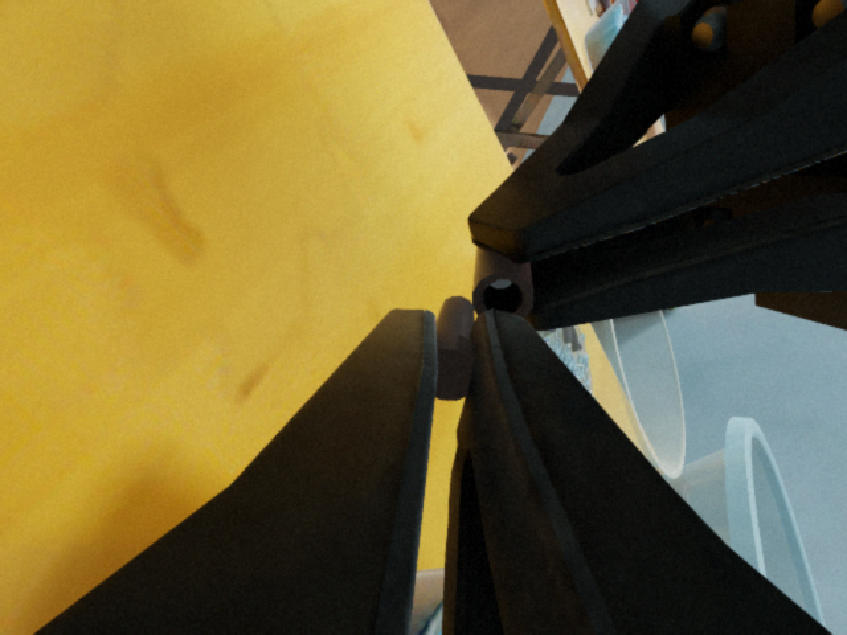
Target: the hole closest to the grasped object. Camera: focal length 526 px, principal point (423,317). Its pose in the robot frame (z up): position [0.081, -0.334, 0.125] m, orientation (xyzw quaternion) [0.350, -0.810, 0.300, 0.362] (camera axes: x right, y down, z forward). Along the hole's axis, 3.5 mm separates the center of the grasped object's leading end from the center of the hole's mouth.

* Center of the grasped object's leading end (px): (457,311)
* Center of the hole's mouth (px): (502,300)
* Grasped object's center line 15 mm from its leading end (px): (449,370)
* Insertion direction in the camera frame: [0.13, -0.49, 0.86]
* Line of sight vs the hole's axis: 28°
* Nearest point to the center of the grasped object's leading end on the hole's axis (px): (502,312)
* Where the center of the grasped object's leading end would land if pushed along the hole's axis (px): (459,299)

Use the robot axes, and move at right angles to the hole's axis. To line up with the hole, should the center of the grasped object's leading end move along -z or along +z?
+z

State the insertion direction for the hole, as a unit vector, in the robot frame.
[0.00, -0.96, -0.26]

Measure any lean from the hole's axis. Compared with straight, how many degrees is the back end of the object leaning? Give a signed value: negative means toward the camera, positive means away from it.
-4°

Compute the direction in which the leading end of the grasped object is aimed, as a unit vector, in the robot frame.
[-0.05, -0.95, -0.30]
